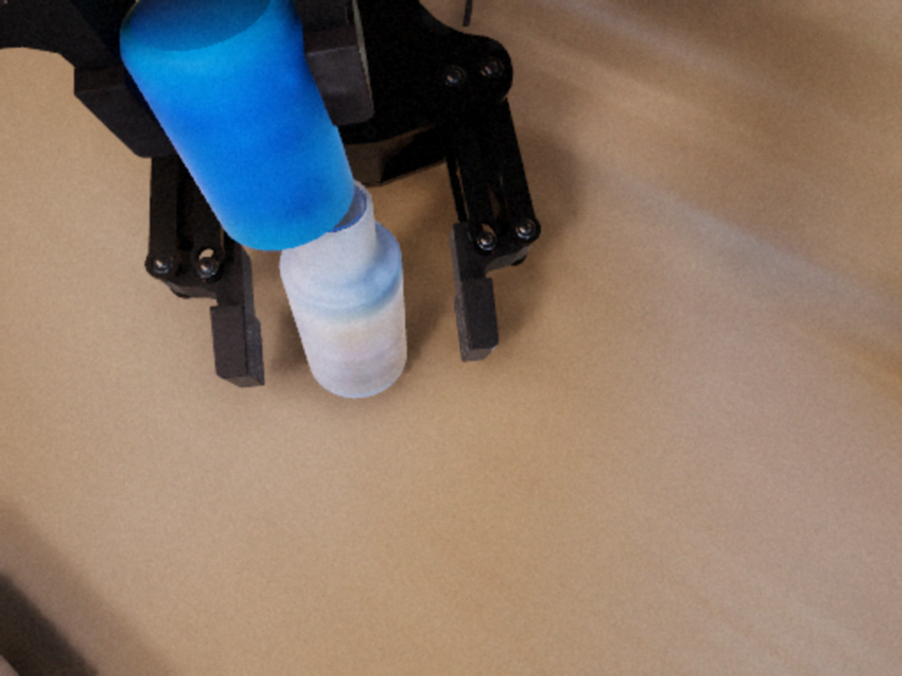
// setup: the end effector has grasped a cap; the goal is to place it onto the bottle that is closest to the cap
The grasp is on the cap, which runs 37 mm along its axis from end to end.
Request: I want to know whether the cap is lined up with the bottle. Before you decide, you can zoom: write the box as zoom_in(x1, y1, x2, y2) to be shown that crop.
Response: zoom_in(60, 0, 480, 420)
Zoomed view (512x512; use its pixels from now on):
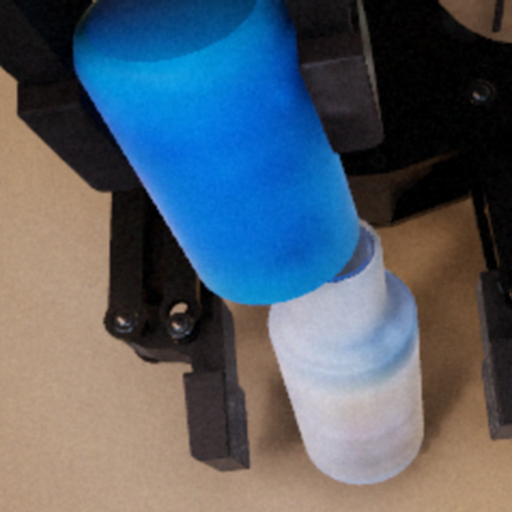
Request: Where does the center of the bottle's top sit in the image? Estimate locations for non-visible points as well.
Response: (331,249)
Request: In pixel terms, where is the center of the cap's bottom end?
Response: (276,239)
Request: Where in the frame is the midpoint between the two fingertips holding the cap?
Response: (231,107)
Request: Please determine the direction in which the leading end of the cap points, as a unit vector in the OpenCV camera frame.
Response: [0.10, 0.52, 0.85]
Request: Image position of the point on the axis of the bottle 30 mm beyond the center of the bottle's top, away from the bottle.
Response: (300,83)
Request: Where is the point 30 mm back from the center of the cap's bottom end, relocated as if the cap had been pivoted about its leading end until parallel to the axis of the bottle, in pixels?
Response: (230,63)
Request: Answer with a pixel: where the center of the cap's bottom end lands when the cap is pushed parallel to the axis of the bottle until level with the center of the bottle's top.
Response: (280,254)
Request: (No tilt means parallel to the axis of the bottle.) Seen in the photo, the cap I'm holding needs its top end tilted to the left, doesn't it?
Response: No
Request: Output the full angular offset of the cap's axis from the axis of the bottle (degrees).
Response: 7°
